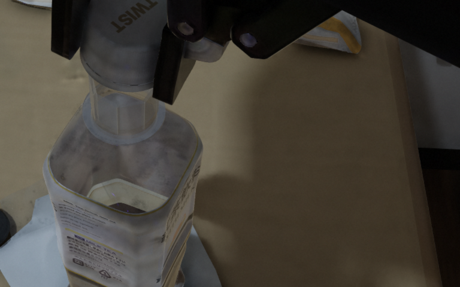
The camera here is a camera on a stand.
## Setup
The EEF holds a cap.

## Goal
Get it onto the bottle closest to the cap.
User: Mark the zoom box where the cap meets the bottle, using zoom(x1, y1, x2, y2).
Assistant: zoom(50, 0, 250, 200)
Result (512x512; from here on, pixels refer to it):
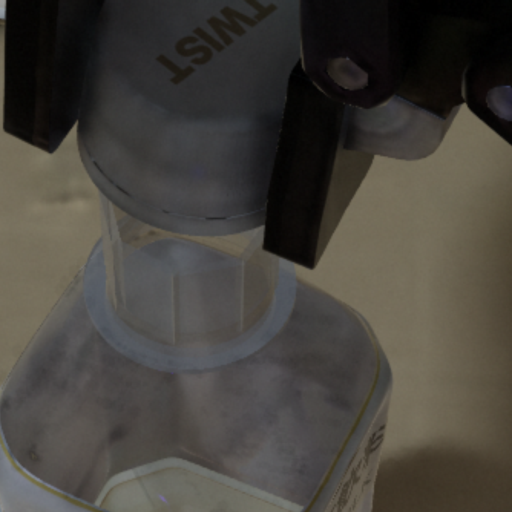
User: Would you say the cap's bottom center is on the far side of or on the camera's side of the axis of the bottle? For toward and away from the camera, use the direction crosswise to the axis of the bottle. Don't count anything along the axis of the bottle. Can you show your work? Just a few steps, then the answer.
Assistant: Bottom at (197,141), bottle at (190,202)
Gap along the axis ≈ 22.3 mm
Pushed straight on, it lands at (198,238)
Its miss has a component of 35.5 px towards the camera
Scale that way ≈ 5.53 px/mm
Offset = 35.5 / 5.53 = 6.4 mm
So: Camera's side
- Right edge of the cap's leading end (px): (315,148)
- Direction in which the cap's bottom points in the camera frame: [-0.21, 0.53, 0.82]
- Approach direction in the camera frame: [-0.11, 0.54, 0.84]
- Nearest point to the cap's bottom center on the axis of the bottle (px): (189,104)
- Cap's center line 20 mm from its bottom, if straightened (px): (196,41)
